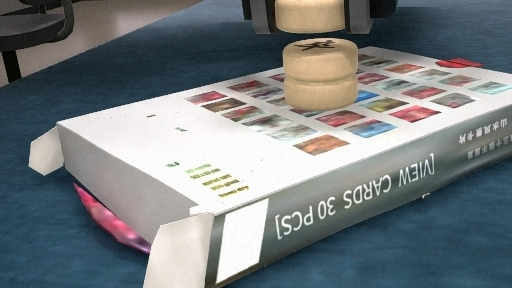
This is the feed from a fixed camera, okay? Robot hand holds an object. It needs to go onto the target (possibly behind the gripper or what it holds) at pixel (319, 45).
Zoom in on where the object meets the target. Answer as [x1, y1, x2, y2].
[230, 0, 400, 170]
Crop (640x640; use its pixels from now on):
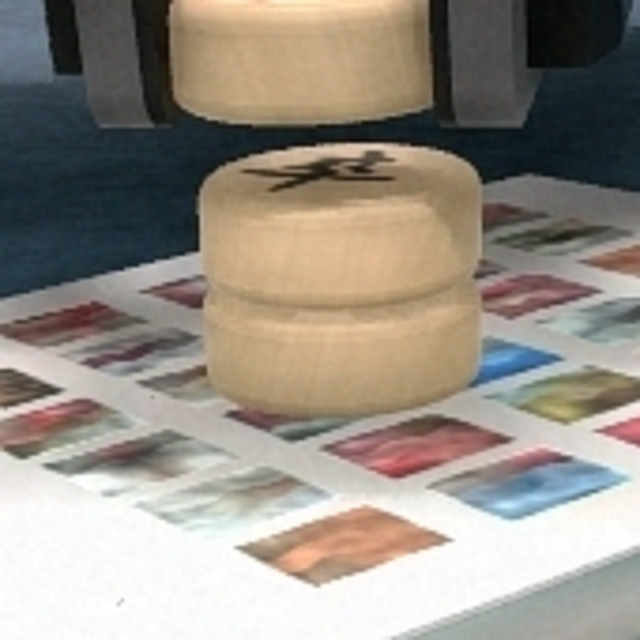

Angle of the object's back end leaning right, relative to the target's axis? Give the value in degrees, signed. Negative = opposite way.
0

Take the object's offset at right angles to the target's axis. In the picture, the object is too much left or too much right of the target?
Too much left

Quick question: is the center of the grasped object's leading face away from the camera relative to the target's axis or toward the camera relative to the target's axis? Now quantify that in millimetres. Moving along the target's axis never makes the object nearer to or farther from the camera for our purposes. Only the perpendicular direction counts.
5.8 mm toward

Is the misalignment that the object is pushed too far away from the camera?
No

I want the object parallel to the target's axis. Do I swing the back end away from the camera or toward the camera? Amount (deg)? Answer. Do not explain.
0 deg

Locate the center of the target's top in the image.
(337, 170)

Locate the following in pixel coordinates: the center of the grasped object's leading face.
(318, 98)

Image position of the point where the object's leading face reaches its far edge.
(318, 71)

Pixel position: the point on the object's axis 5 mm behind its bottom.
(316, 40)

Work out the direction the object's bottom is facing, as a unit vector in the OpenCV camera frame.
[0.07, 0.92, 0.38]

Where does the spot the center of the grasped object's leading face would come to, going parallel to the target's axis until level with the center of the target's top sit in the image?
(321, 186)

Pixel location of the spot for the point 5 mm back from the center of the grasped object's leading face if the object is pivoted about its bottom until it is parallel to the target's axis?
(316, 40)

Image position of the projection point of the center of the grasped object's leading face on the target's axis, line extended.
(335, 85)
